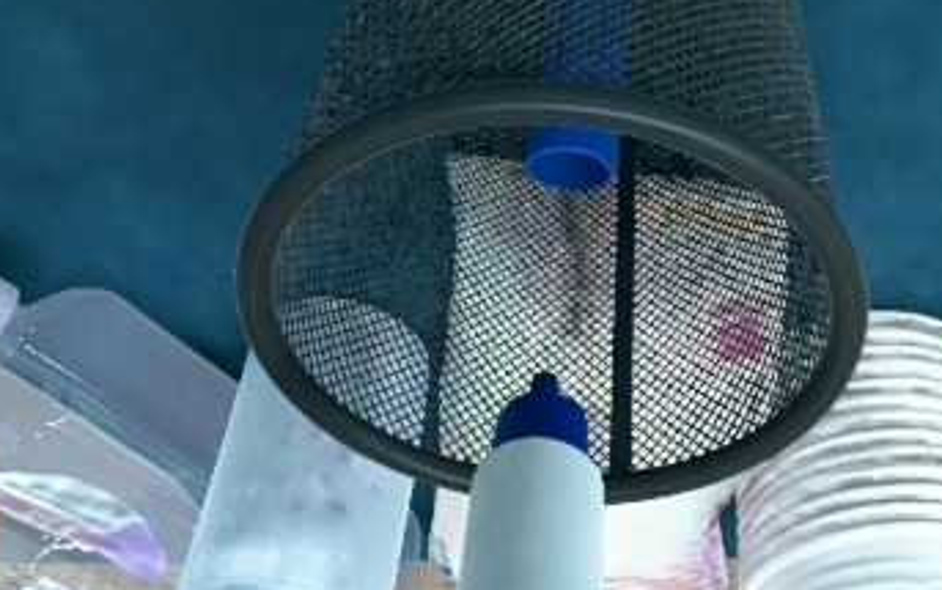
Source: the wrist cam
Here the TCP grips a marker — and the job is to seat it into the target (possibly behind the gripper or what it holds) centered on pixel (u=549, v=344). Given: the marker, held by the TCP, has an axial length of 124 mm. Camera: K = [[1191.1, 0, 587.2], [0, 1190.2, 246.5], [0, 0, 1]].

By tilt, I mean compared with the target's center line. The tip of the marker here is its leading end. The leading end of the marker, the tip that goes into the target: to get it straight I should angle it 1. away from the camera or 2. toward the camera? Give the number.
2

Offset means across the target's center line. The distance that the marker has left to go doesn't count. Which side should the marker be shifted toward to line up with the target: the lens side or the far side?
the lens side
